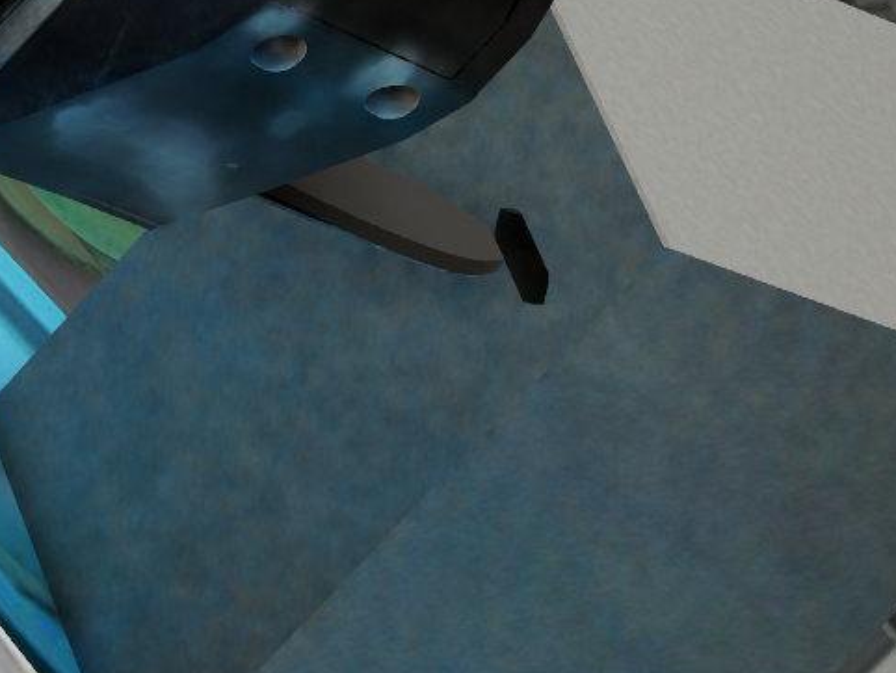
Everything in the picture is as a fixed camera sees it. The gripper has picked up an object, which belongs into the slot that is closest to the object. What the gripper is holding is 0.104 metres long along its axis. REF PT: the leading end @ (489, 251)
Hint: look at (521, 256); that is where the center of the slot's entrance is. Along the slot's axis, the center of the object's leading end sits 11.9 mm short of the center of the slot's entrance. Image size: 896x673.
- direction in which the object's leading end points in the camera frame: [0.69, 0.28, 0.67]
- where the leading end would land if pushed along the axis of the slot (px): (580, 283)
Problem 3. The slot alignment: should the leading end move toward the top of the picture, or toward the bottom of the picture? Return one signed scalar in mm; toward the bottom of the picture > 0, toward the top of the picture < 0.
-1
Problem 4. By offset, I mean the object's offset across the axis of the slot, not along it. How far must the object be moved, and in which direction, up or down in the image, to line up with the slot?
1 mm up
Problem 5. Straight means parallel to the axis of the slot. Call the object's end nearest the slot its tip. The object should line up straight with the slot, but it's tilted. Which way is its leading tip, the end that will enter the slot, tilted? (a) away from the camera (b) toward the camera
a
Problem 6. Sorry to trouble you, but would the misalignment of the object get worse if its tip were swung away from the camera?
Yes
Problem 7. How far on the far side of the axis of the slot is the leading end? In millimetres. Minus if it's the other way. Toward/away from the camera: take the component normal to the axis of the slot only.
-9
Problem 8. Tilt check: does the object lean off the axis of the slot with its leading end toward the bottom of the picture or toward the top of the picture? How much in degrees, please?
down, 2°
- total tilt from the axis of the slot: 4°
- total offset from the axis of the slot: 9 mm
